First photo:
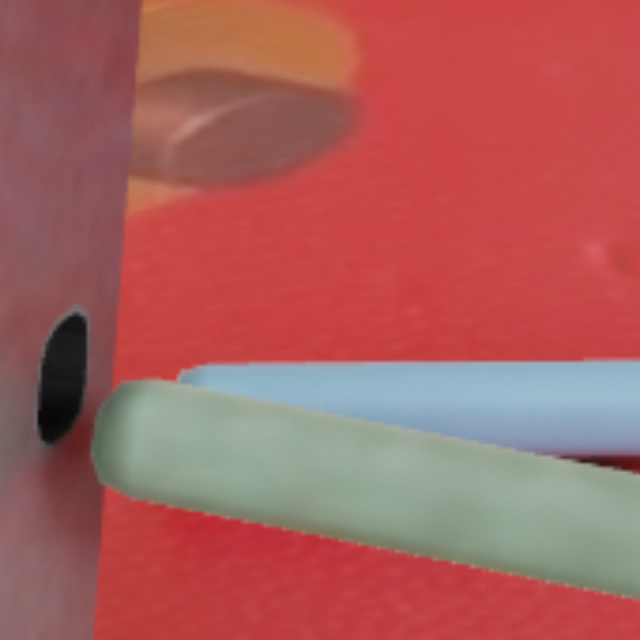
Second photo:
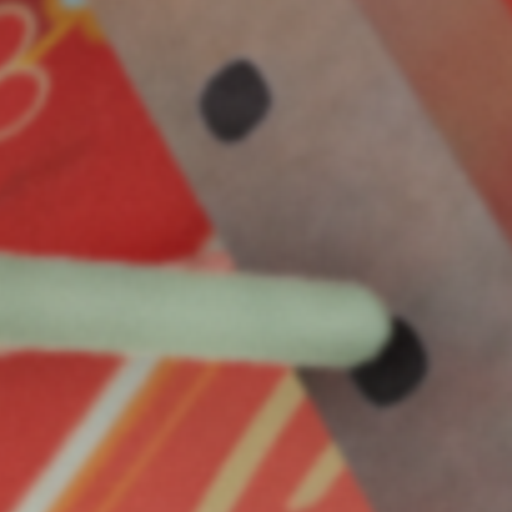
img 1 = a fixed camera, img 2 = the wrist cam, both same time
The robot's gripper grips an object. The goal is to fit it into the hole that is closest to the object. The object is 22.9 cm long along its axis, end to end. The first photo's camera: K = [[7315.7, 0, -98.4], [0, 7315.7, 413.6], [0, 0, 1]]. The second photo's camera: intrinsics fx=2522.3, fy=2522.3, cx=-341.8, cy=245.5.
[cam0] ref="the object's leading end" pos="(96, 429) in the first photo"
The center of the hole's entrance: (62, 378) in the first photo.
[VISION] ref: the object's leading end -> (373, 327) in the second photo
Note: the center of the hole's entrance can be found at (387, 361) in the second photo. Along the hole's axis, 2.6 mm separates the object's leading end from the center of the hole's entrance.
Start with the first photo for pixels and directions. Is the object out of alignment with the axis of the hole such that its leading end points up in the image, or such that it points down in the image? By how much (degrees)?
up, 1 deg
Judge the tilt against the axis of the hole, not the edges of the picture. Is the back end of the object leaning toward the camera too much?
No
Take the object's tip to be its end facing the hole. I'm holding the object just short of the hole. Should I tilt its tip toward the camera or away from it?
Away from the camera.
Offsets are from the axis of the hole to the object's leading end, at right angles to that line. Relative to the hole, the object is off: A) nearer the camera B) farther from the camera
A
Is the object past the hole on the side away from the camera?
No
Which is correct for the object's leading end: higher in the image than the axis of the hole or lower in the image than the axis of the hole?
lower
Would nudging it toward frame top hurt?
No
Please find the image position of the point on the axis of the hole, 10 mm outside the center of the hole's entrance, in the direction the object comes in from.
(241, 411)
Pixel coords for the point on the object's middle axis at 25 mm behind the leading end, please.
(570, 523)
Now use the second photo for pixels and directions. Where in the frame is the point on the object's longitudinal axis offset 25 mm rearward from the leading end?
(131, 309)
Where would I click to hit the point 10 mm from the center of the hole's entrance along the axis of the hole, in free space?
(320, 347)
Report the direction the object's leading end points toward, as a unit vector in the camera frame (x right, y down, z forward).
[0.86, 0.07, 0.50]
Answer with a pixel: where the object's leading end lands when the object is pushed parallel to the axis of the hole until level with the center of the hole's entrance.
(390, 331)
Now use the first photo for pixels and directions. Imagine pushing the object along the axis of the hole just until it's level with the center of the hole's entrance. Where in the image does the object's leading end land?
(49, 420)
